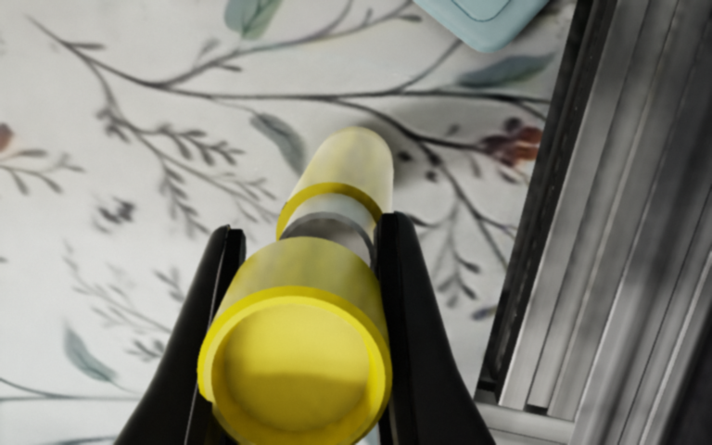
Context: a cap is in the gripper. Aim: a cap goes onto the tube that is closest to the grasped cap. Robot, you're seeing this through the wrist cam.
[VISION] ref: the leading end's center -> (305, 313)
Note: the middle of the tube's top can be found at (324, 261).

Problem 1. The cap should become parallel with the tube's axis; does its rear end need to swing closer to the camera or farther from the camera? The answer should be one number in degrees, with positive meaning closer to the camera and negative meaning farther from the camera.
-2
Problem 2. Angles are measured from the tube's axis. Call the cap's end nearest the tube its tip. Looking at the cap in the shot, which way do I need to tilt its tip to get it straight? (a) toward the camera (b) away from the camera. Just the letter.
a
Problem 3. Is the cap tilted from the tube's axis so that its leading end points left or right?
Left
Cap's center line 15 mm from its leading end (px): (298, 355)
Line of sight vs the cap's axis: 23°
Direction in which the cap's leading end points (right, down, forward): [0.00, -0.27, 0.96]
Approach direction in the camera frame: [0.06, -0.29, 0.96]
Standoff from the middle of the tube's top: 24 mm
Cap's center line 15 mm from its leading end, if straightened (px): (291, 356)
